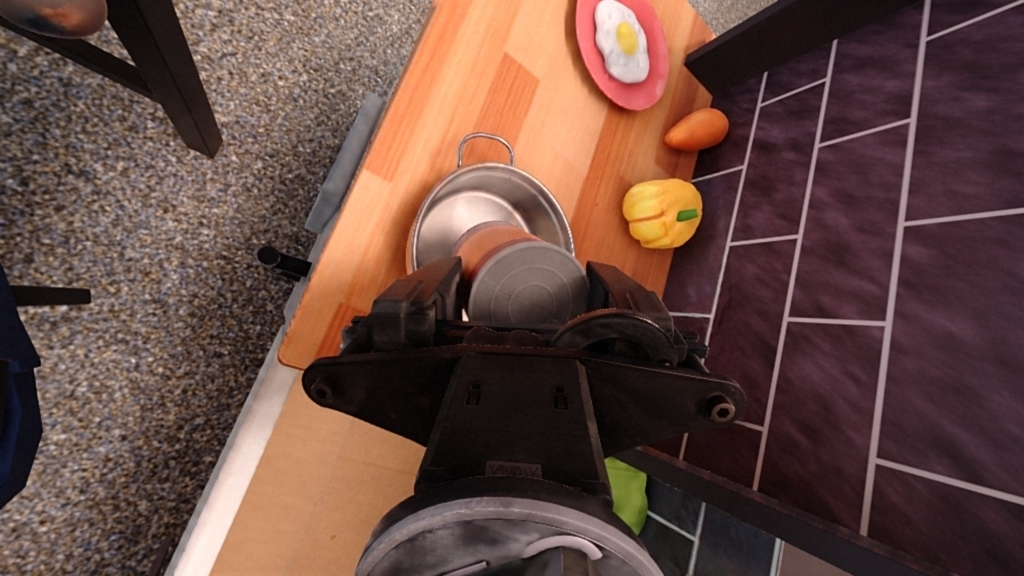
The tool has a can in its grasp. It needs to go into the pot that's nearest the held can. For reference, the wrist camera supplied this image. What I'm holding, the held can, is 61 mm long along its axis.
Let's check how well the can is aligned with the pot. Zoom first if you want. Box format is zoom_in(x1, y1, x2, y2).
zoom_in(290, 120, 640, 470)
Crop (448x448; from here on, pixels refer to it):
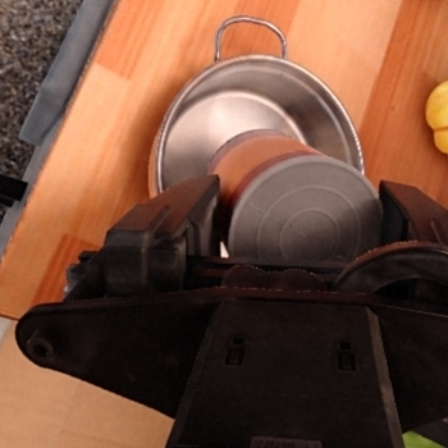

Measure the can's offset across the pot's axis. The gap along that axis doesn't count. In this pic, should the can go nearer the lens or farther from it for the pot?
Farther

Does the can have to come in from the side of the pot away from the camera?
No

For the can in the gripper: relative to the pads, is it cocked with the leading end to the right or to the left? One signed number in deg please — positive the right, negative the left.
-18

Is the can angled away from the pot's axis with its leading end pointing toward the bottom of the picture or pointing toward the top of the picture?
Up

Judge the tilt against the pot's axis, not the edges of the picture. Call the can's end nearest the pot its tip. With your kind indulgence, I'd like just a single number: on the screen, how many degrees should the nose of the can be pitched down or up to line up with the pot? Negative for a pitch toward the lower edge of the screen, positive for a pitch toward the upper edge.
-14°

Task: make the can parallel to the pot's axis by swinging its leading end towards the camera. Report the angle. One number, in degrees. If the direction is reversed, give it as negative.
18

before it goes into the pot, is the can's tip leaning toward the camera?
no
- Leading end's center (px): [261, 186]
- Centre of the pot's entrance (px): [274, 173]
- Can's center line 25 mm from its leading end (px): [277, 203]
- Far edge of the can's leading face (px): [316, 182]
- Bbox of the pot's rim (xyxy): [164, 61, 361, 286]
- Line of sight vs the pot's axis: 30 degrees
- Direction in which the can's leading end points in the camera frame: [-0.26, -0.28, 0.92]
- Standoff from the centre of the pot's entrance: 10.1 mm
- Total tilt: 23 degrees
